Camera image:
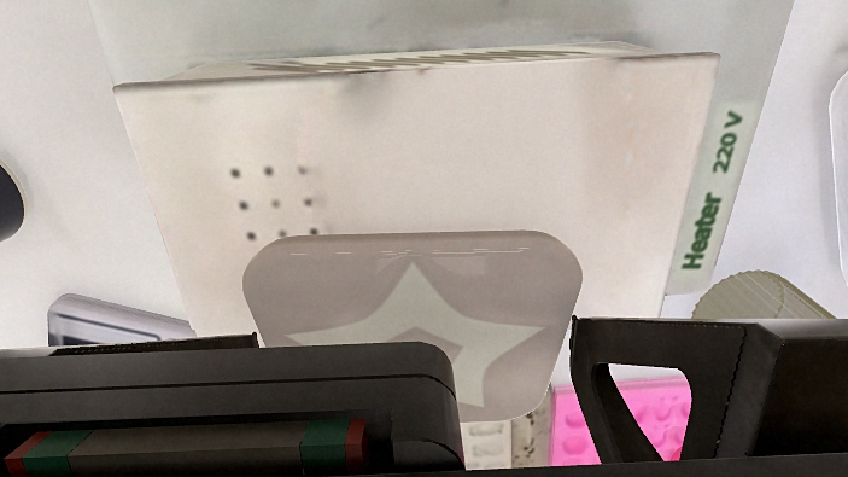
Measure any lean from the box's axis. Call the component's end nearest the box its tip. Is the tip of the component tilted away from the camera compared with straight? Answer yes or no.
no

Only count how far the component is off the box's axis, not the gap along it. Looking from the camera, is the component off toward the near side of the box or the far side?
Far side

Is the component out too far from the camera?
Yes

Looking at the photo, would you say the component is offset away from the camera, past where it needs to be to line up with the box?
Yes

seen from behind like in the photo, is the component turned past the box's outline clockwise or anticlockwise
clockwise

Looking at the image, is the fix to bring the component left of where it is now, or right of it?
The fix is to bring it right.
